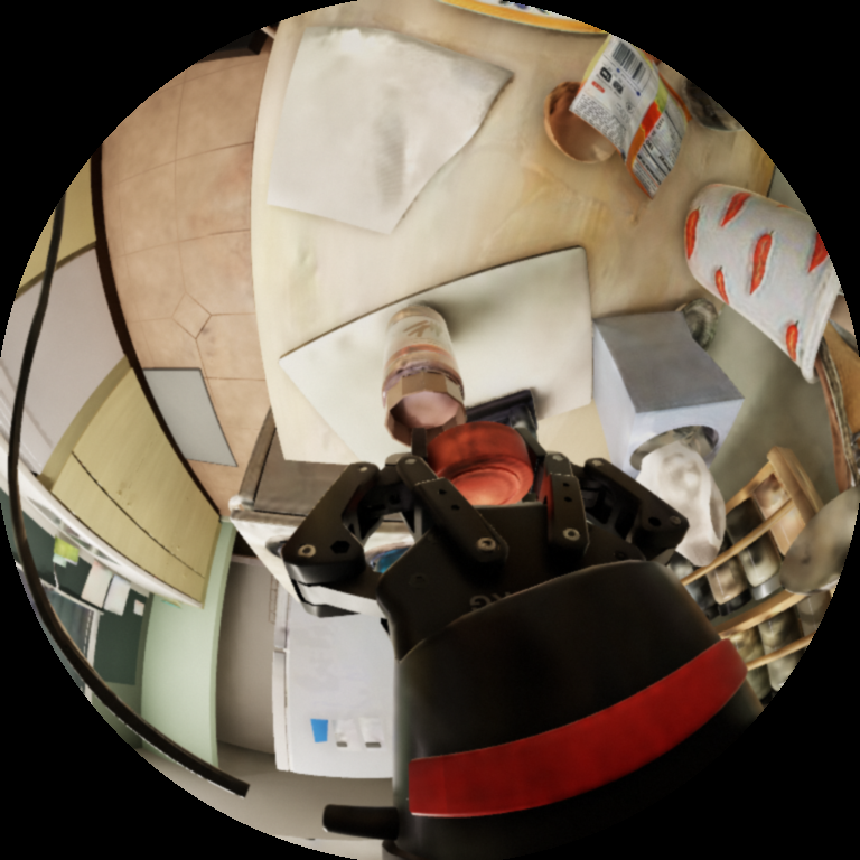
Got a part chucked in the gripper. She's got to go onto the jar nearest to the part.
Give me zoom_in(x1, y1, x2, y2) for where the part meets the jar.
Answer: zoom_in(330, 330, 610, 610)
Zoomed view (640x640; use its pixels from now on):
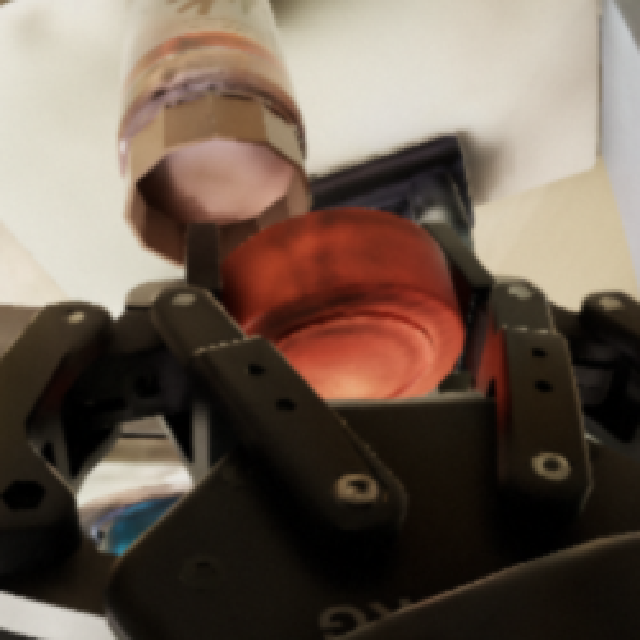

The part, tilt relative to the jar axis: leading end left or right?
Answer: right

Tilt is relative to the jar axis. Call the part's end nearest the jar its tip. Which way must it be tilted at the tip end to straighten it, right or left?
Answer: left
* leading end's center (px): (329, 295)
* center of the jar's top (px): (218, 209)
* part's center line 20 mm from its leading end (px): (343, 368)
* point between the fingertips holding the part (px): (314, 253)
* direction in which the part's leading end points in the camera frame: [-0.05, -0.70, 0.71]
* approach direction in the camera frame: [-0.09, -0.72, 0.69]
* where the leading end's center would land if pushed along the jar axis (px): (307, 202)
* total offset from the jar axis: 23.0 mm
